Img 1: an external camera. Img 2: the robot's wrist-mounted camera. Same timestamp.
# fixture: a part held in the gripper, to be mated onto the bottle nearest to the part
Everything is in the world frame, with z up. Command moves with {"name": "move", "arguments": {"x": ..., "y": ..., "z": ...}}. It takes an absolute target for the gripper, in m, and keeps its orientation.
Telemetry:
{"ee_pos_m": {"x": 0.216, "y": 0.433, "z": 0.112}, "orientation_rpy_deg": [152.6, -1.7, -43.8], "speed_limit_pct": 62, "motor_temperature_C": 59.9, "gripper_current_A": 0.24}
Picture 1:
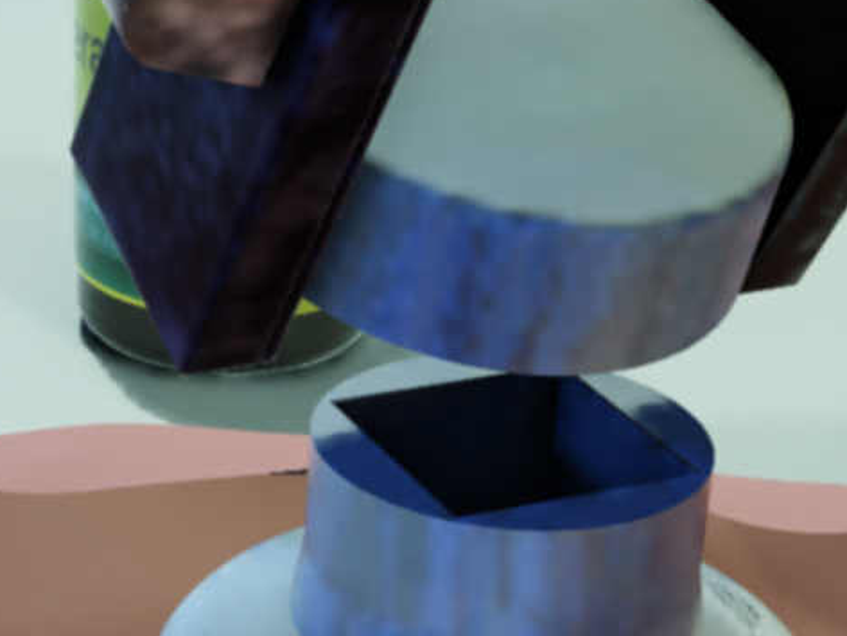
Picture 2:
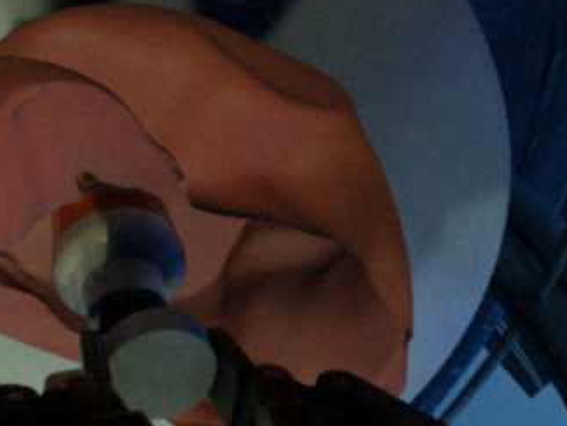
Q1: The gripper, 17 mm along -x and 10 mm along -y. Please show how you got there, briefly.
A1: Now at {"x": 0.216, "y": 0.433, "z": 0.112}
Move by {"x": -0.017, "y": -0.010, "z": 0.000}
x: 0.216 - 0.017 = 0.199
y: 0.433 - 0.010 = 0.423
z: 0.112 + 0.000 = 0.112
Answer: {"name": "move", "arguments": {"x": 0.199, "y": 0.423, "z": 0.112}}
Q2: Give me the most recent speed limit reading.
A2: 62%
